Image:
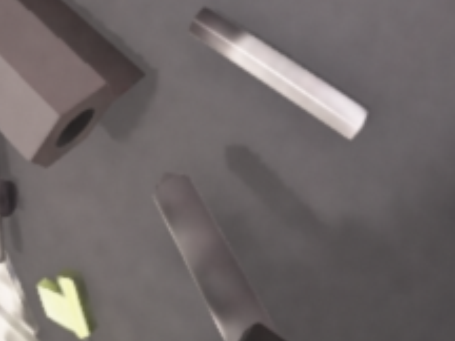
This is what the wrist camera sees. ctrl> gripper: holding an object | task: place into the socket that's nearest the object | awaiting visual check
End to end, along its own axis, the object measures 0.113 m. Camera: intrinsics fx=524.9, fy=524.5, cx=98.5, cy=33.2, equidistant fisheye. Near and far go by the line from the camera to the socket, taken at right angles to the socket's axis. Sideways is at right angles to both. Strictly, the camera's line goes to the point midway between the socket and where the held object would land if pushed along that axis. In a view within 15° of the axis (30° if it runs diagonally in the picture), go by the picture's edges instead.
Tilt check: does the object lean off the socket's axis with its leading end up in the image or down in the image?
Up
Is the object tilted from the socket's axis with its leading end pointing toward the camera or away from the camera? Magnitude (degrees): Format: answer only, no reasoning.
Away, 22 degrees
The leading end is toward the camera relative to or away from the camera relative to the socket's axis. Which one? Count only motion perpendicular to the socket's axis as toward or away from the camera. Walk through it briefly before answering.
Leading end at [164, 173], socket at [75, 128]
Gap along the axis ≈ 21.4 mm
Pushed straight in, it lands at [85, 99]
Its miss has a component of 12.7 px toward the camera
Scale that way ≈ 1.4 px/mm
Offset = 12.7 / 1.4 = 9.1 mm
Answer: Toward
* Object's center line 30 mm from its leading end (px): [238, 313]
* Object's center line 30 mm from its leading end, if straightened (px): [281, 279]
